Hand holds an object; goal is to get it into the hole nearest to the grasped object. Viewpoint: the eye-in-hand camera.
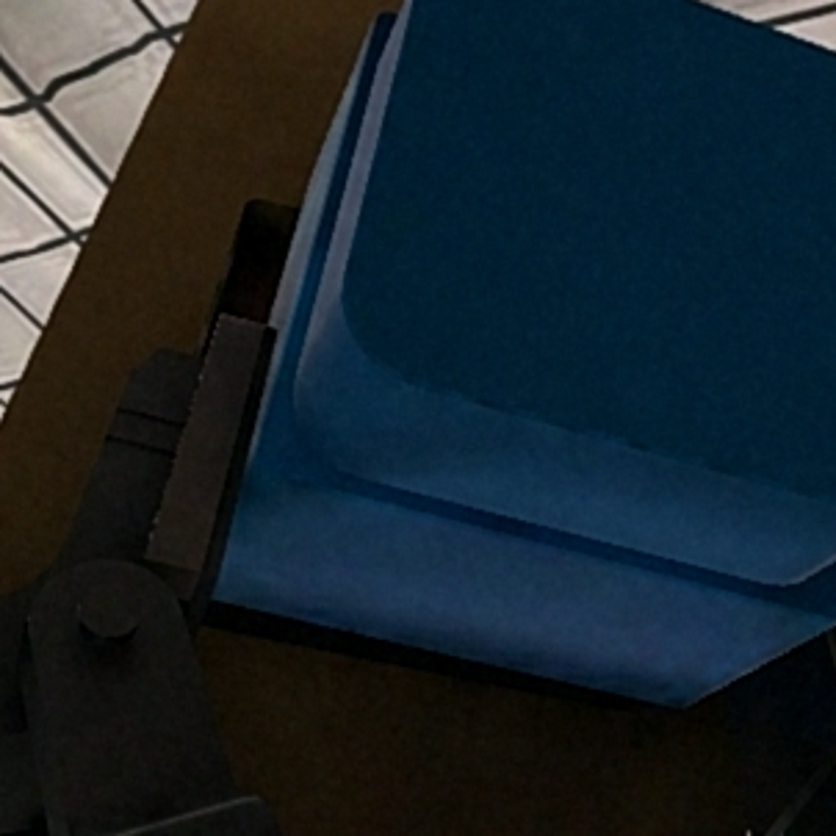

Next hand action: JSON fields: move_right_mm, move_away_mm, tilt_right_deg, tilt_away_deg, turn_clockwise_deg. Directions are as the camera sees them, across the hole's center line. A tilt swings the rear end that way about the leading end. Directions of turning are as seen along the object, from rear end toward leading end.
{"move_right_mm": -7.0, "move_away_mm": 0.8, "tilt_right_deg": -6, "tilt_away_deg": 5, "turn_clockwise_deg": 0}

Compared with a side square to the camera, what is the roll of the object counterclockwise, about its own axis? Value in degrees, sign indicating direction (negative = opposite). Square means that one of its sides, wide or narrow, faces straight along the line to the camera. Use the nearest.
+27

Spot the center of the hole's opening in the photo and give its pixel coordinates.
(425, 425)

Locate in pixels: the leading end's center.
(485, 416)

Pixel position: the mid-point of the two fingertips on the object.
(505, 458)

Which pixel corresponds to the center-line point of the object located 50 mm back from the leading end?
(638, 220)

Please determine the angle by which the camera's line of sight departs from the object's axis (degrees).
31 degrees

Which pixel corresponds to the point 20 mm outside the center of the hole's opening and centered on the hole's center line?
(460, 343)

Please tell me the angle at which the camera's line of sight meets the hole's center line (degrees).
34 degrees

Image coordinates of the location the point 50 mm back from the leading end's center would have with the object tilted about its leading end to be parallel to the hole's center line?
(604, 169)

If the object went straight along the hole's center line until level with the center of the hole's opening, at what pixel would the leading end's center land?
(468, 451)
